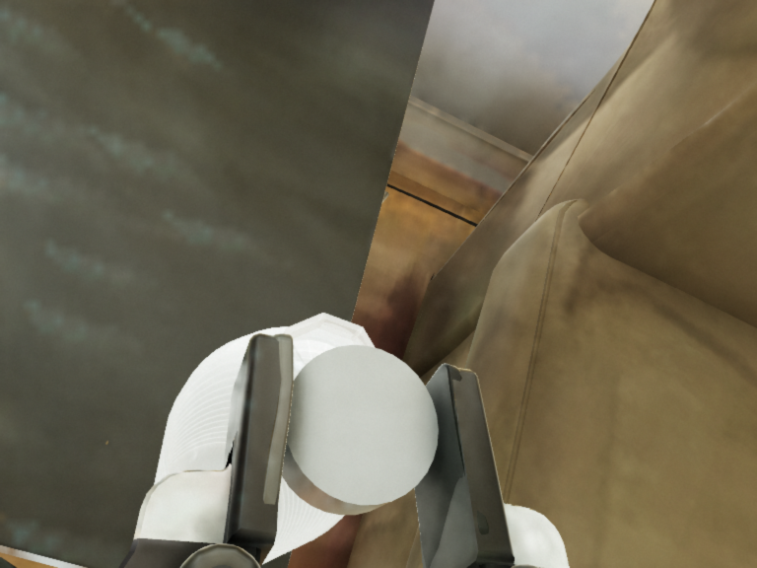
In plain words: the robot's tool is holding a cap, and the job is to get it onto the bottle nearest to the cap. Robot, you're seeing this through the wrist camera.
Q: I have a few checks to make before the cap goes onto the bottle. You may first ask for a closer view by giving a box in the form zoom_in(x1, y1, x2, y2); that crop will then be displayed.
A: zoom_in(160, 148, 580, 568)
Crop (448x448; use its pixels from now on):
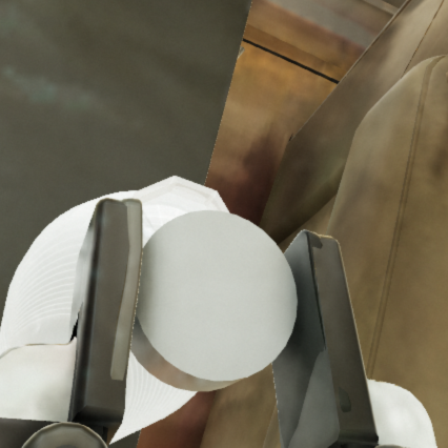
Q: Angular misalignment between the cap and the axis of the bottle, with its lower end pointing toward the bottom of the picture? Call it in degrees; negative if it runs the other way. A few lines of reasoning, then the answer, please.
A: Lower end at (197, 307)
10 mm back along its center line: (214, 293)
If it were straight, that would be at (214, 293)
The difference has a component of 0.5 px toward the bottom of the picture
At about 5.65 px/mm, that's 0.5 / 5.65 = 0.1 mm
Its rear end leans asin(0.1 / 10) = 1° that way, so its lower end points toward the top of the picture
Answer: -1
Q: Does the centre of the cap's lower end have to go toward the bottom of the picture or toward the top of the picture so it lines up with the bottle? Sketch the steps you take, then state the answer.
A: Lower end at (197, 307), bottle at (182, 231)
Gap along the axis ≈ 2.8 mm
Pushed straight on, it lands at (193, 311)
Its miss has a component of 78.5 px toward the bottom of the picture
Scale that way ≈ 4.96 px/mm
Offset = 78.5 / 4.96 = 15.8 mm
Answer: Up
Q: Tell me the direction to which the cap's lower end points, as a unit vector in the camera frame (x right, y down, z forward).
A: [-0.33, 0.45, 0.83]
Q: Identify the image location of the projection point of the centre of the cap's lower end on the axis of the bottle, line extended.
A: (186, 226)
